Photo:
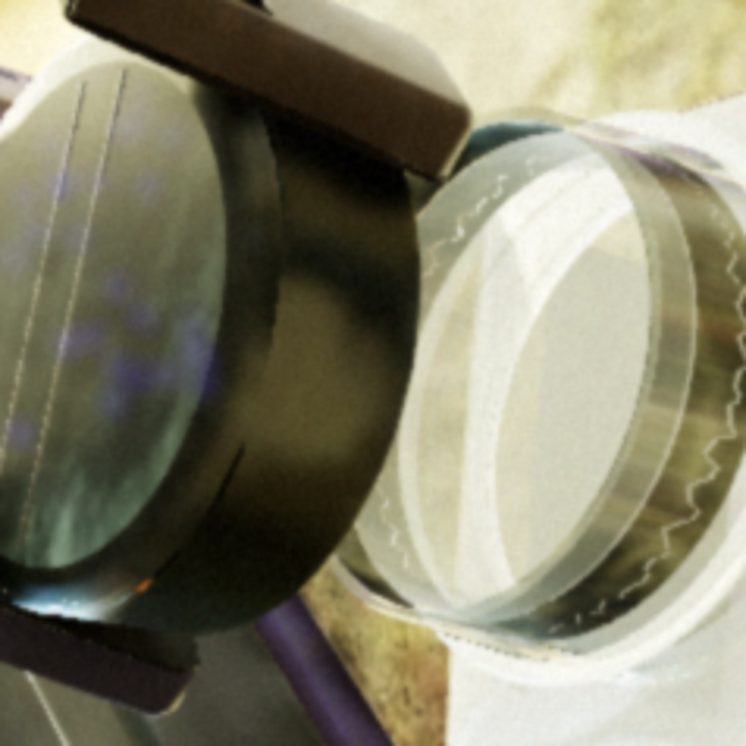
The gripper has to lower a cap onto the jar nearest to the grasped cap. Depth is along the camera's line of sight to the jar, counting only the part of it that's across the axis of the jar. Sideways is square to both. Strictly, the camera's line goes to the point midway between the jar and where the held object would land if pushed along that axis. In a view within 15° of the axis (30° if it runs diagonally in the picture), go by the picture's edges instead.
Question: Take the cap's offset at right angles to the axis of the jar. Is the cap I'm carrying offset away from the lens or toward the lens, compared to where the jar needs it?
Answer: It's offset away from the lens.
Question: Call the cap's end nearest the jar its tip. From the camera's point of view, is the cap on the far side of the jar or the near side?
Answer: The far side
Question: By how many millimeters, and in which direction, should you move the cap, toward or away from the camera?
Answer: 19.6 mm toward the camera
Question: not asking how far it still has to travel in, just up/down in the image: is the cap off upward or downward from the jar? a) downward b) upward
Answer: a
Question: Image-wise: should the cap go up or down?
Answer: Up
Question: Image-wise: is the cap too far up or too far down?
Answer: Too far down
